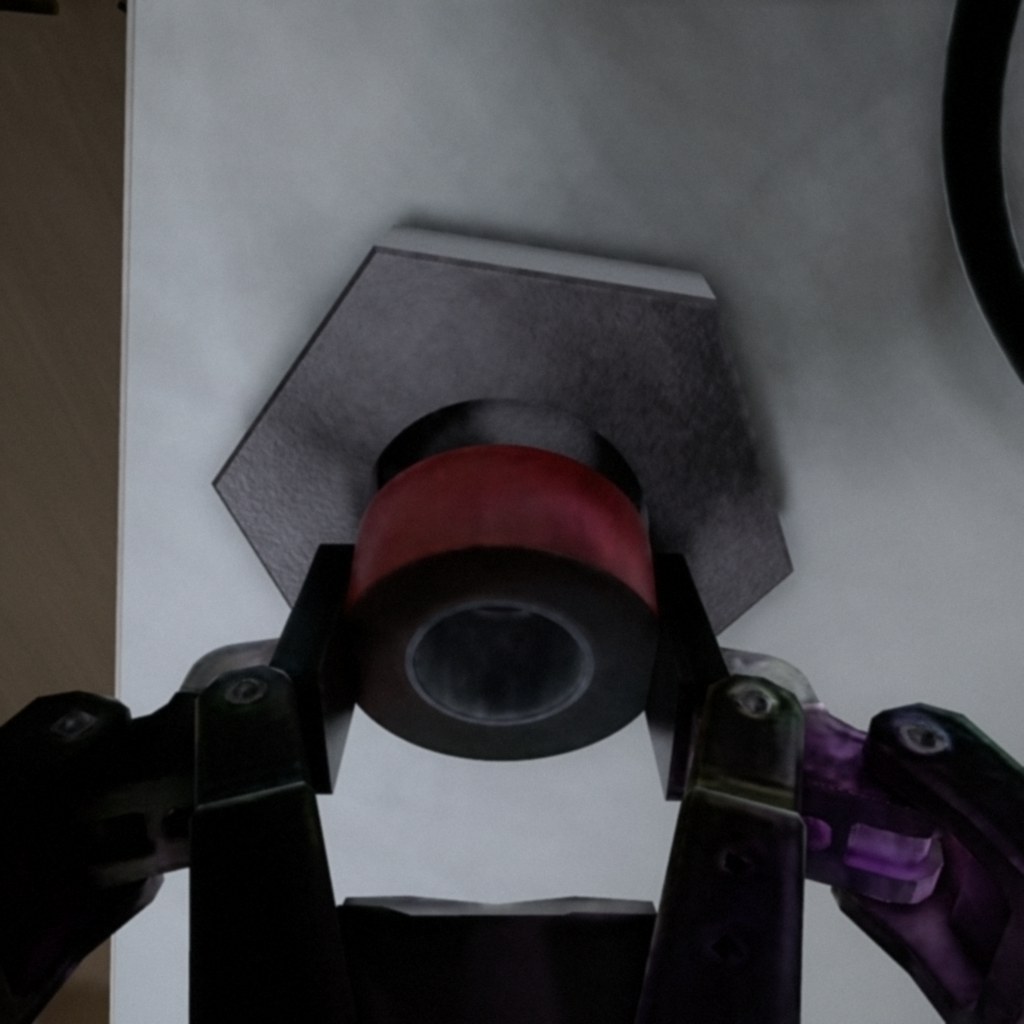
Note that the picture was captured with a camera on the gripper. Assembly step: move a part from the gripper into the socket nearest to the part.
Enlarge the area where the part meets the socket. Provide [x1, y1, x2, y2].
[270, 240, 830, 800]
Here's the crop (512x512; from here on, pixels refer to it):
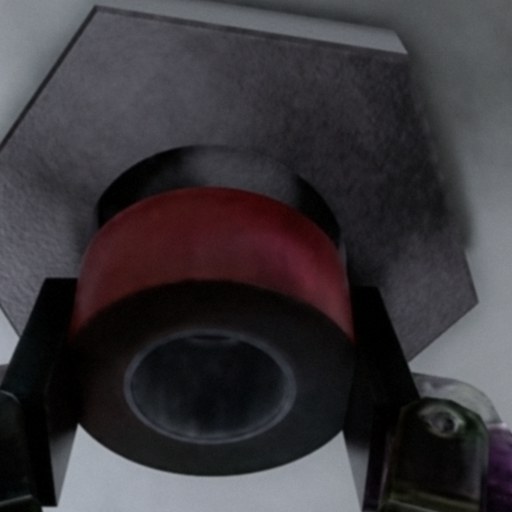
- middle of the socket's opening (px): (214, 264)
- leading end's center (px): (213, 291)
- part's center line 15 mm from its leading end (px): (212, 348)
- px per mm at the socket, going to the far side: 4.1
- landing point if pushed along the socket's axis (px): (216, 265)
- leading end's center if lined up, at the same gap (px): (211, 291)
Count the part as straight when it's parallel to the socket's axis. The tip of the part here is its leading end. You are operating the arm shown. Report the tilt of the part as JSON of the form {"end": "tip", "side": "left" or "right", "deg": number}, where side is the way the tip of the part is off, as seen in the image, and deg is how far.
{"end": "tip", "side": "left", "deg": 3.5}
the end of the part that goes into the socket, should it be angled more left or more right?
right
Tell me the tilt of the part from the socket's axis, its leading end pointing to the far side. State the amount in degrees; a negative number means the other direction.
-10.1
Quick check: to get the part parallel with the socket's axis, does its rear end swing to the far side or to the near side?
near side
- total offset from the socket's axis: 0.5 mm
